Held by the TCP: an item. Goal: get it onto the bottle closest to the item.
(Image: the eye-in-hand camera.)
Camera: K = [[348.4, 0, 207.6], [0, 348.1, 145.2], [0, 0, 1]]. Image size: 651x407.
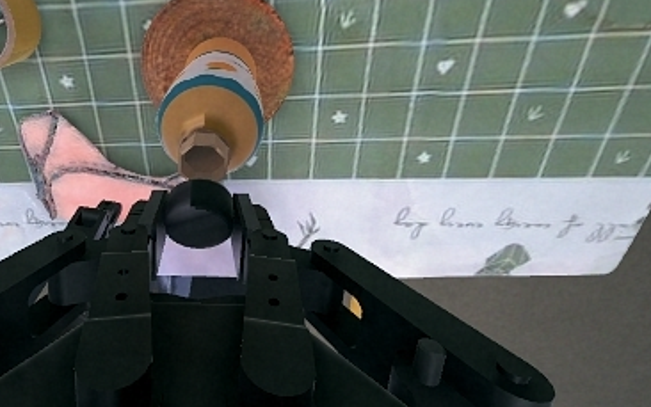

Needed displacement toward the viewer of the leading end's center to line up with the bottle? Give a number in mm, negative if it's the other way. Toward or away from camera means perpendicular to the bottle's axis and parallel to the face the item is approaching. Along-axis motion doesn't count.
12.6

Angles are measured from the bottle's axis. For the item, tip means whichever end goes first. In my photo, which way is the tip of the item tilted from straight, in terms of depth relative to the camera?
Toward the camera

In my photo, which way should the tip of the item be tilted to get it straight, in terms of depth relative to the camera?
Away from the camera

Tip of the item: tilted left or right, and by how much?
Left by 6.7°

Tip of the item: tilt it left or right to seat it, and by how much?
Right by 6.7°
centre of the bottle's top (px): (202, 165)
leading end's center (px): (199, 198)
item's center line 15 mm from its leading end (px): (199, 225)
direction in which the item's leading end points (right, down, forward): [0.00, -0.65, 0.76]
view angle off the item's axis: 49.4°
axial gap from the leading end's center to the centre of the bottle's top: 8.4 mm
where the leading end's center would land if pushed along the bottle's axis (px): (201, 189)
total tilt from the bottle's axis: 16.3°
